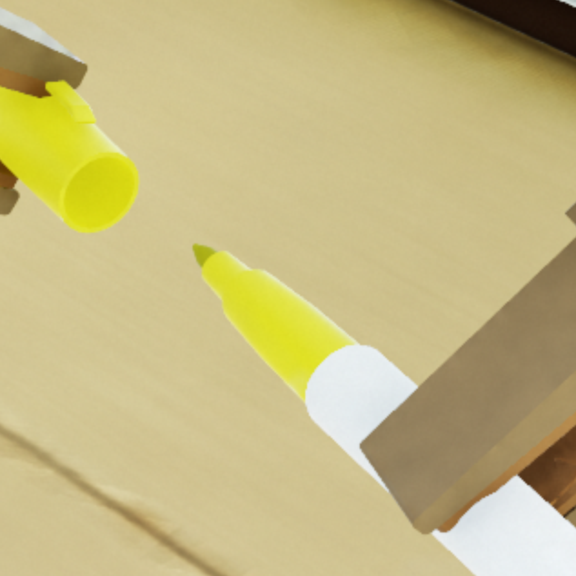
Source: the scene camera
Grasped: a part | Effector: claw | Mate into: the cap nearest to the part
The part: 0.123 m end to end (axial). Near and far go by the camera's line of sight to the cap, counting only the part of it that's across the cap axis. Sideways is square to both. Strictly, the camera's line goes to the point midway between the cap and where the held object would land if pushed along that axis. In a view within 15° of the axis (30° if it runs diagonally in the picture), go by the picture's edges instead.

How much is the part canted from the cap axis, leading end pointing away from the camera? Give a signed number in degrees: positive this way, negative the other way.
0
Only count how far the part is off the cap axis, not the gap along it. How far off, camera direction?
6 mm too far from the camera.
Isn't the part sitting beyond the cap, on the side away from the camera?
Yes
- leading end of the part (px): [195, 246]
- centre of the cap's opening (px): [99, 192]
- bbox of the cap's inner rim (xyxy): [63, 157, 134, 227]
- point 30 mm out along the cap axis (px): [206, 296]
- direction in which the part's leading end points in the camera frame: [-0.54, -0.52, 0.66]
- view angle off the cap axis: 41°
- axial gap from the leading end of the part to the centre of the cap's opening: 16 mm
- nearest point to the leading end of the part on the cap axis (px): [154, 246]
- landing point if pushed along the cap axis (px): [138, 193]
